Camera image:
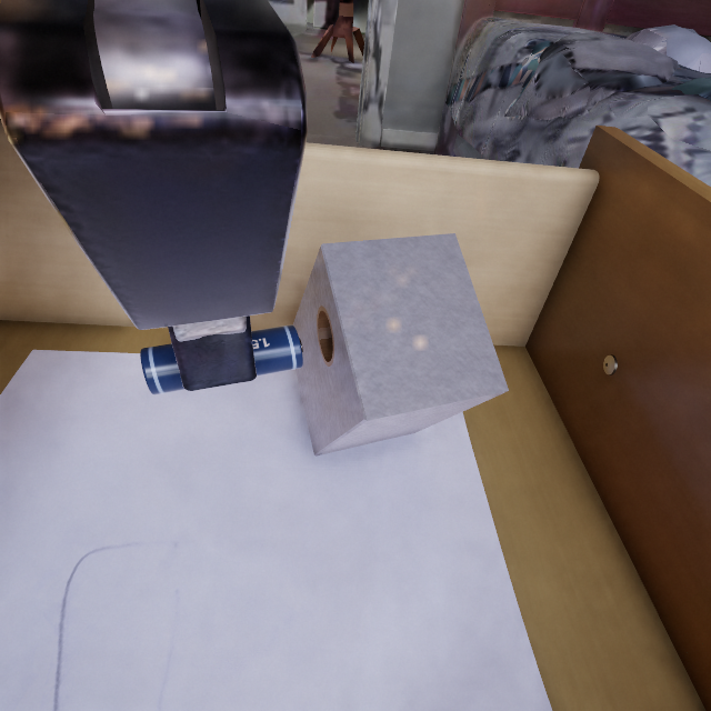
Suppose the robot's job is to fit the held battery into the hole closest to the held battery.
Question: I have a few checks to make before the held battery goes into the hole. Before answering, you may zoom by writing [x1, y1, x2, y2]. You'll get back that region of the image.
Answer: [110, 230, 370, 490]
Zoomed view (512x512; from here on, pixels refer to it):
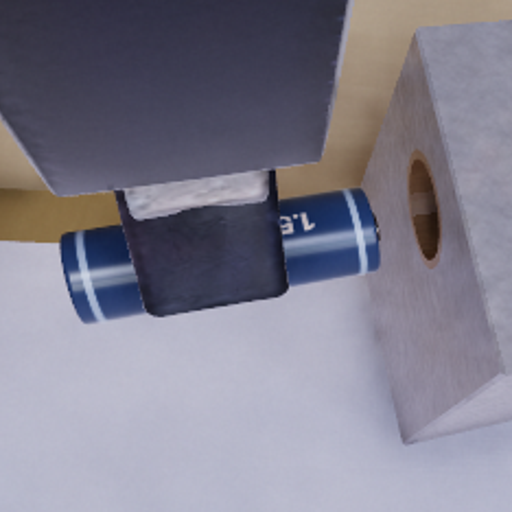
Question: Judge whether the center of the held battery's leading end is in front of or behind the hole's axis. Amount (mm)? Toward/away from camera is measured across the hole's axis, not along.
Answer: 1 mm behind
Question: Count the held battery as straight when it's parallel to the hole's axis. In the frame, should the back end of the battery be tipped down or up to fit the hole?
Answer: up
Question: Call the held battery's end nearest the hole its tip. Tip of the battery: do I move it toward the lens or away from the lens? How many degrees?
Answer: Away from the lens, 4°
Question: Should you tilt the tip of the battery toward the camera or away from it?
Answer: away
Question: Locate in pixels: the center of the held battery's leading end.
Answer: (377, 229)
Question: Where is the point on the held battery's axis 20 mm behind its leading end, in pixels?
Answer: (256, 251)
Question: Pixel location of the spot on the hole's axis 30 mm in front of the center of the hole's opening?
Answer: (244, 236)
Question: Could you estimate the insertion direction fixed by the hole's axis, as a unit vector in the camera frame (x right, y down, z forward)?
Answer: [0.94, -0.15, 0.32]
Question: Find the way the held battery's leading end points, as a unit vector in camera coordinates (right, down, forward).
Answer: [0.95, -0.18, 0.25]
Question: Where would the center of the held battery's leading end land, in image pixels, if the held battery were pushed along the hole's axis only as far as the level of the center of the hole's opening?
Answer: (424, 222)
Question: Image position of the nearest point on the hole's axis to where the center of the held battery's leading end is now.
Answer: (376, 217)
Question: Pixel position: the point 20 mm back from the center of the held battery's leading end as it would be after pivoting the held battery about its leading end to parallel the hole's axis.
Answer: (256, 247)
